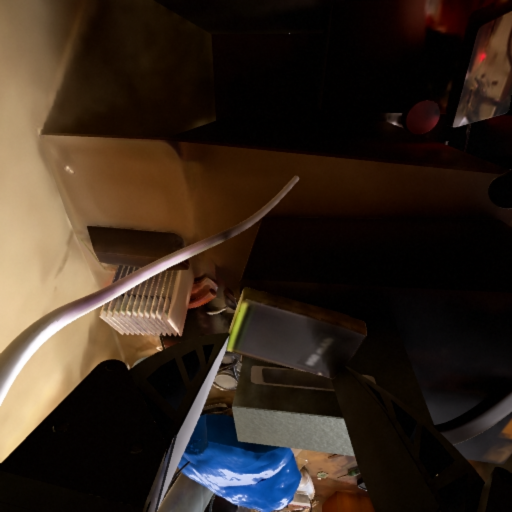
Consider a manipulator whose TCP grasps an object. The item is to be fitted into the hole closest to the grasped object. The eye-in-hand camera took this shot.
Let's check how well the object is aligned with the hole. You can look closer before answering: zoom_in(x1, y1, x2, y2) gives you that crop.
zoom_in(140, 220, 430, 510)
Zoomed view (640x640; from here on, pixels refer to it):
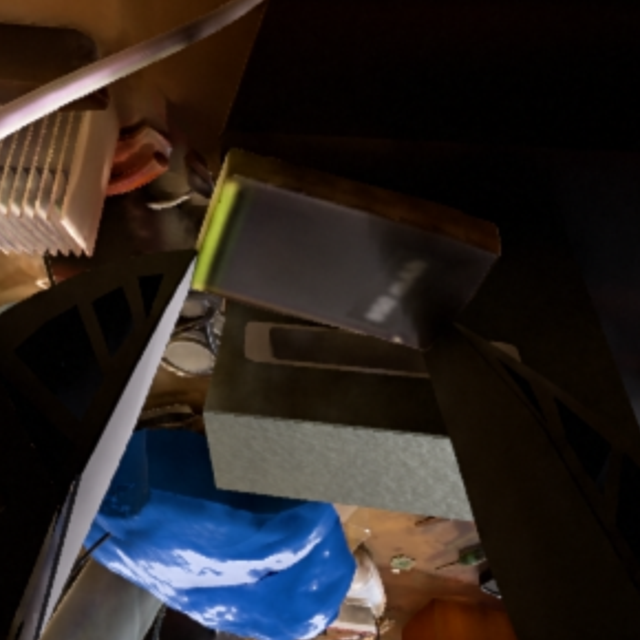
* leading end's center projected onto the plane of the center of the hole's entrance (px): [315, 410]
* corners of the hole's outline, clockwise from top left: [270, 326], [491, 345], [498, 380], [264, 358]
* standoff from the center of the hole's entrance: 37 mm
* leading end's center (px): [311, 312]
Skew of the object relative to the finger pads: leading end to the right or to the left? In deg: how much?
3° right
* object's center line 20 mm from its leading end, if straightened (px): [309, 247]
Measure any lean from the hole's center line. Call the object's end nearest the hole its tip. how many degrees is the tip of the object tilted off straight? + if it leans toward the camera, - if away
-3°
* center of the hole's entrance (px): [377, 351]
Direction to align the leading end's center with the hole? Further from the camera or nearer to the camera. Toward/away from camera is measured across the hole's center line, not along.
further
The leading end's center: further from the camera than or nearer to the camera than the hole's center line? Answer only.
nearer
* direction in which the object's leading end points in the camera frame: [-0.19, 0.81, 0.56]
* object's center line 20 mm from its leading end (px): [334, 255]
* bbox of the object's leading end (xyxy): [203, 286, 428, 350]
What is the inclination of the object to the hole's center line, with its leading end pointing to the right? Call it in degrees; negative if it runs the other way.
-15
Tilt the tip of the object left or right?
Right
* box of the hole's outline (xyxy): [264, 326, 498, 380]
